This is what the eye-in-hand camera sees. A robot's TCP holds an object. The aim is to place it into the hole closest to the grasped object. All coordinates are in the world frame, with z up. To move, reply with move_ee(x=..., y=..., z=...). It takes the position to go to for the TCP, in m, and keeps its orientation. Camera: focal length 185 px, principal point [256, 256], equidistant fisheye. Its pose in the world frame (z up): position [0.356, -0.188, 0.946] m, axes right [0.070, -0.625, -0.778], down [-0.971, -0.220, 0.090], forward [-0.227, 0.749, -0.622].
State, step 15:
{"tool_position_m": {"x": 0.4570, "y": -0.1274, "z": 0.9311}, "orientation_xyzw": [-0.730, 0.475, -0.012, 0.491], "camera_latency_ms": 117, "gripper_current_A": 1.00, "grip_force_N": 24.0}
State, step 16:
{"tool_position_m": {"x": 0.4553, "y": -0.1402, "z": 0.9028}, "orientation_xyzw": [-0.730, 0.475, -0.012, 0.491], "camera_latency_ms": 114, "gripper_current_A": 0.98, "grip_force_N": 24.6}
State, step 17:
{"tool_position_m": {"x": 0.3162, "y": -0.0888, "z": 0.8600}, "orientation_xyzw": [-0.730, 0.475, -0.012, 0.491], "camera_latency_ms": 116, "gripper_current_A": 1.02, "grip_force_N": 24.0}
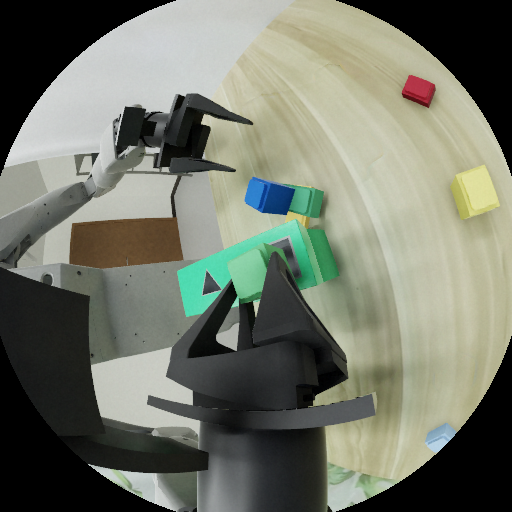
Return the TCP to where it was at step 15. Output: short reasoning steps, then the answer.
Now at {"x": 0.3162, "y": -0.0888, "z": 0.8600}
Move by {"x": 0.1408, "y": -0.0386, "z": 0.0711}
x: 0.3162 + 0.1408 = 0.4570
y: -0.0888 - 0.0386 = -0.1274
z: 0.8600 + 0.0711 = 0.9311
Final answer: move_ee(x=0.4570, y=-0.1274, z=0.9311)
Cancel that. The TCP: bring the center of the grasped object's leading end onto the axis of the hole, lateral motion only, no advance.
move_ee(x=0.3259, y=-0.0879, z=0.8577)
